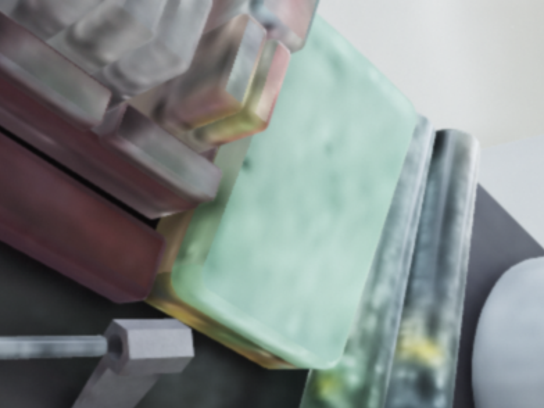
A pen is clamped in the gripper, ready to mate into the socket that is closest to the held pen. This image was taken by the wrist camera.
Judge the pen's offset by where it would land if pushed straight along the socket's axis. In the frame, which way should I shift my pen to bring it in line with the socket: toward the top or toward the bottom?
bottom

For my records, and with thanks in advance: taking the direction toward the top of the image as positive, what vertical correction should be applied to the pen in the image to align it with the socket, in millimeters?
-0.7 mm

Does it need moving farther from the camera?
No.

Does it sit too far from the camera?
Yes.

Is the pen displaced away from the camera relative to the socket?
Yes
